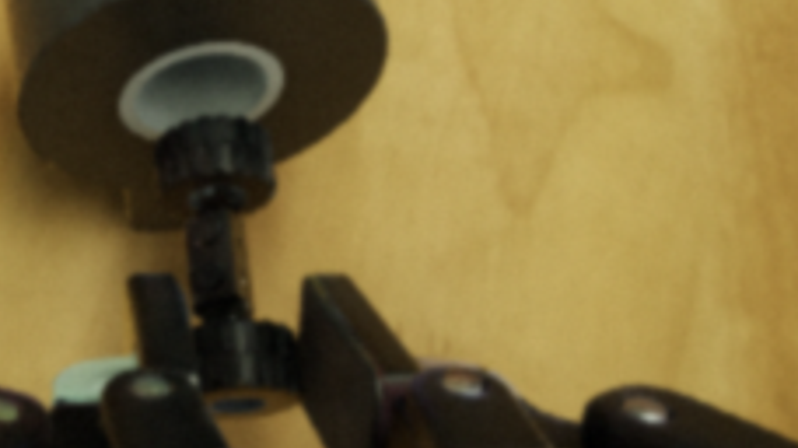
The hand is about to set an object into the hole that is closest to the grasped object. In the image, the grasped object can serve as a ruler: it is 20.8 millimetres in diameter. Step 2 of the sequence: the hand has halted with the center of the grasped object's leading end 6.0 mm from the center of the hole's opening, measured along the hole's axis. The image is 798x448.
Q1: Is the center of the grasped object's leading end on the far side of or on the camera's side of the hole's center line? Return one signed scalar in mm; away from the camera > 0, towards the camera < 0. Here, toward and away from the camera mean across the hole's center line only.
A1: 6.6

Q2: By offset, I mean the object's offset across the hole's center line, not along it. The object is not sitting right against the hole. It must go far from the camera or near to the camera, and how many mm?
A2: Near to the camera, by 6.6 mm.

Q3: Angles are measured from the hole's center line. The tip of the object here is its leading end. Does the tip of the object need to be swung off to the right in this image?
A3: No.

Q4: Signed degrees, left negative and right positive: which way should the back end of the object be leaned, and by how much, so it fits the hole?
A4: +6°

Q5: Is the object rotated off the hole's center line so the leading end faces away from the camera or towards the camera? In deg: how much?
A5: 2° towards

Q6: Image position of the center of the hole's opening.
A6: [200, 95]

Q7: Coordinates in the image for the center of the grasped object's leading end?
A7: [211, 142]

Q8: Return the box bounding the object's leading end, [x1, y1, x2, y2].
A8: [153, 112, 269, 170]

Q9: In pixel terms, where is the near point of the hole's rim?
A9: [191, 56]

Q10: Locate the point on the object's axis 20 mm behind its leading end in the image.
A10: [221, 243]

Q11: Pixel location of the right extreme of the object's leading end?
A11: [270, 134]

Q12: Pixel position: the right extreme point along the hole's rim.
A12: [268, 79]

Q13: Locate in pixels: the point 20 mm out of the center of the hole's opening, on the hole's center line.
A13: [222, 192]

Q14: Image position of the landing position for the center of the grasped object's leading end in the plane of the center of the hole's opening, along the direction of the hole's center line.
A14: [205, 115]

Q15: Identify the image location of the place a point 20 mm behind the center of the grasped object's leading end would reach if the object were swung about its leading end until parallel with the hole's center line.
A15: [233, 239]
